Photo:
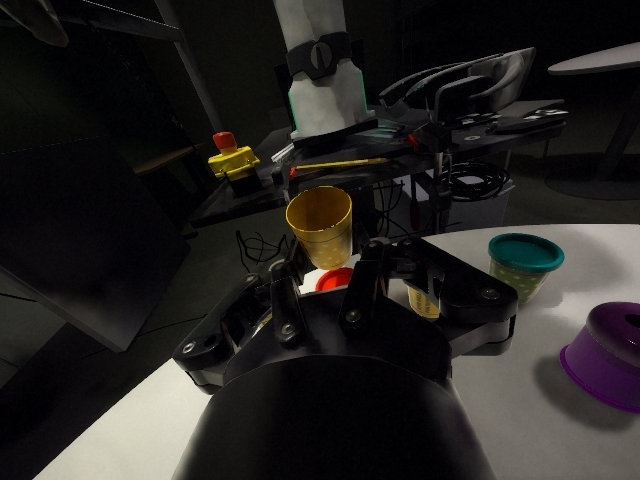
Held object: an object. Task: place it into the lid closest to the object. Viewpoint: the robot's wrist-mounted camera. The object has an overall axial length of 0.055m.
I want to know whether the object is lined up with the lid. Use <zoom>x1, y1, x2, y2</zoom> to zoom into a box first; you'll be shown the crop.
<zoom>270, 190, 440, 360</zoom>
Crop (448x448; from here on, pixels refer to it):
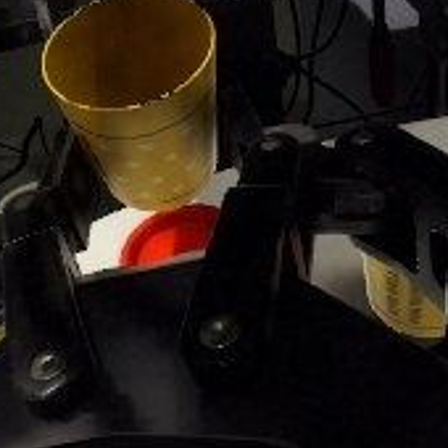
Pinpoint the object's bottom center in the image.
[160, 166]
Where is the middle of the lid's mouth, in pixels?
[184, 250]
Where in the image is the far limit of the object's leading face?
[150, 126]
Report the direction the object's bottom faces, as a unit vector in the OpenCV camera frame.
[0.20, 0.63, 0.75]
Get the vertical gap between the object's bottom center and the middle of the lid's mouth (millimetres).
40.7
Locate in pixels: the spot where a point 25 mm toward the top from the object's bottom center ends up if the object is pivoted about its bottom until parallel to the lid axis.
[144, 105]
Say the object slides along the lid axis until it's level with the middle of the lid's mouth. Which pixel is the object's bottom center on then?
[183, 249]
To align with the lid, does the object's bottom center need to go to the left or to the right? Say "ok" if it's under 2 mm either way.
ok
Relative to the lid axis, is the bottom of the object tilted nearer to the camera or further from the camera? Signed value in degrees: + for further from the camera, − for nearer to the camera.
+15
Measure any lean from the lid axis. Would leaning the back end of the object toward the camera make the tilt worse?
Yes
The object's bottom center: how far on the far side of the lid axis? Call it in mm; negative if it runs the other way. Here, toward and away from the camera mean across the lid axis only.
+0.6
